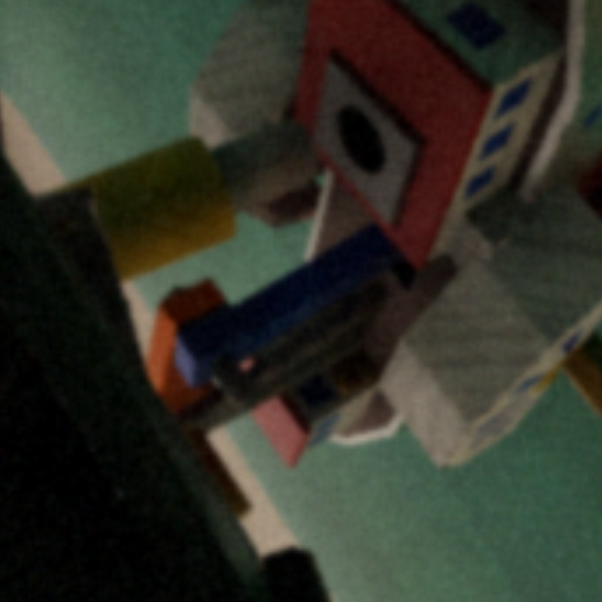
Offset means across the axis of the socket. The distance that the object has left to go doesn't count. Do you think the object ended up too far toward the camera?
No
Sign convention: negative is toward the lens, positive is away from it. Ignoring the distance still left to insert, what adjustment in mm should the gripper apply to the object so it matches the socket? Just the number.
-9.7
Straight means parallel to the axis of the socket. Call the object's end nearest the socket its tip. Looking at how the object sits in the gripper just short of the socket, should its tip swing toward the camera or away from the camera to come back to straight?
Its tip should swing 8° away from the camera.
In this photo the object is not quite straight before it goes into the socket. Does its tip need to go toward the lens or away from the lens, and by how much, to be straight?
Away from the lens, 8°
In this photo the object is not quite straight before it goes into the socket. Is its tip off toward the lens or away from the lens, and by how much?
Toward the lens, 8°
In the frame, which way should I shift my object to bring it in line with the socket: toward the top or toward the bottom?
bottom
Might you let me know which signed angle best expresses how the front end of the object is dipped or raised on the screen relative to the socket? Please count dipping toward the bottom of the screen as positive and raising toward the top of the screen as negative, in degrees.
+6°
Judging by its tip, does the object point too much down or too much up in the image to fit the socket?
down
